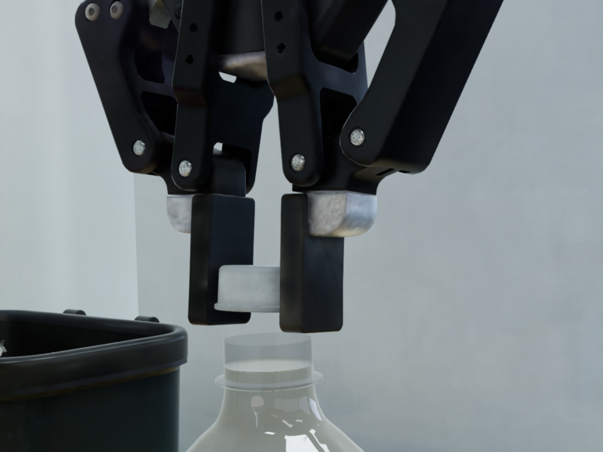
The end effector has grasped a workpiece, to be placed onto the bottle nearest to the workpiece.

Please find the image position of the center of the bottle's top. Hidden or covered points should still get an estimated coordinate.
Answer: (268, 364)

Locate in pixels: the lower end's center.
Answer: (266, 309)

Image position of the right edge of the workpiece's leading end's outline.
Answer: (317, 310)

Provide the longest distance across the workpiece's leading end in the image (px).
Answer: 103 px

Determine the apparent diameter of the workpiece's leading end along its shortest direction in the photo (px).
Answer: 6 px

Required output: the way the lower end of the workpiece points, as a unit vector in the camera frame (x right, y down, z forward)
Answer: [-0.01, 1.00, -0.02]

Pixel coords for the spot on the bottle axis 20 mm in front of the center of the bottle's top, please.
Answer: (266, 294)

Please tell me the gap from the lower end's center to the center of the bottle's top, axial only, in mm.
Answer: 15.6 mm

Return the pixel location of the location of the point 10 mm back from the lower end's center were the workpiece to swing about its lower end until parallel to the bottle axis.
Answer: (265, 274)

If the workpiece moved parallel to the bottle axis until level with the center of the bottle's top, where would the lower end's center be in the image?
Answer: (267, 364)

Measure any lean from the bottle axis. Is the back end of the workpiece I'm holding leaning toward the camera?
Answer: No.

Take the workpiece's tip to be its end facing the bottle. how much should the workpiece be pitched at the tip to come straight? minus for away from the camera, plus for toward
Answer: -3°

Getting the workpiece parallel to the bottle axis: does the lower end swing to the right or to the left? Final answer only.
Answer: right

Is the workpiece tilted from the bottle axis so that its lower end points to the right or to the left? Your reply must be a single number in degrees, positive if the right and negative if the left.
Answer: -3

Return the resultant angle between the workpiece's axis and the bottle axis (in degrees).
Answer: 4 degrees

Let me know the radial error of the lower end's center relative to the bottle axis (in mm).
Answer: 0.3 mm
